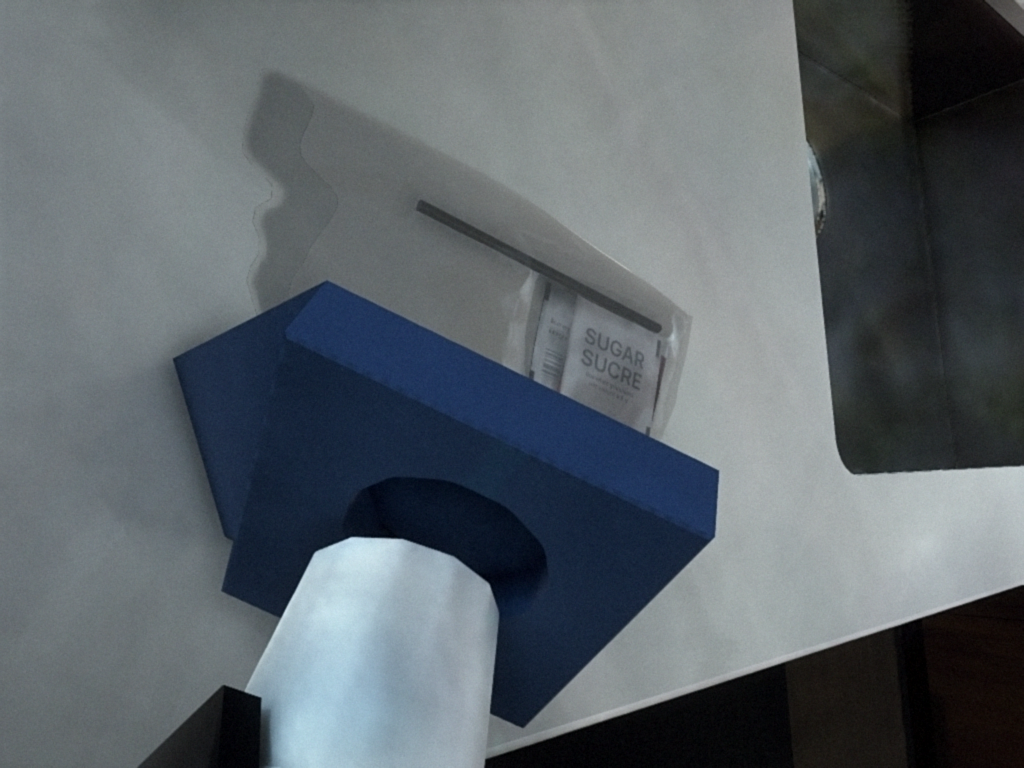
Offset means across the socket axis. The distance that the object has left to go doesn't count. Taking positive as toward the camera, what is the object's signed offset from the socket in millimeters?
-11.3 mm
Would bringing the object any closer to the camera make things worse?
No
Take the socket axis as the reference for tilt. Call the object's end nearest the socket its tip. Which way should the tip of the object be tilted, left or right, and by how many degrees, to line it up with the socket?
Right, 7 degrees
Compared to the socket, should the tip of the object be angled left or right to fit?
Right.
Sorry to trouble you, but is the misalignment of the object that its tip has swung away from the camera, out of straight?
No
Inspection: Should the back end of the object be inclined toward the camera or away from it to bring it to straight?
The back end should be inclined 4° toward the camera.
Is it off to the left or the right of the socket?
left
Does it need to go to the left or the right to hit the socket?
right
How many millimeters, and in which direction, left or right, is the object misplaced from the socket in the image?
4.4 mm, left
